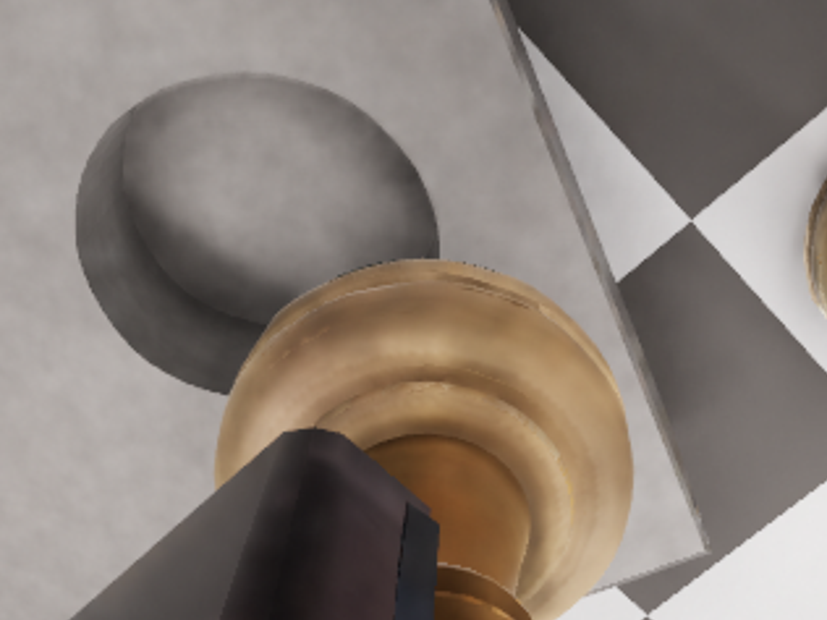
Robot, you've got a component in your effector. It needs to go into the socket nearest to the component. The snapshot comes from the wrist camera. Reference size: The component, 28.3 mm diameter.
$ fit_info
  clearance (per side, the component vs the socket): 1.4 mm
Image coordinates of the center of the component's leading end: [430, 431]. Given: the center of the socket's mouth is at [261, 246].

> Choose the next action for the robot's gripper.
Shift the component 16.0 mm left and 1.6 mm closer to the camera. Then slide it straight in.
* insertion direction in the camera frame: [-0.10, -0.43, 0.90]
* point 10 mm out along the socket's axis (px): [243, 290]
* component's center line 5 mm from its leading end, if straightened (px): [428, 467]
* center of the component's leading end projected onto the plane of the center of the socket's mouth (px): [436, 300]
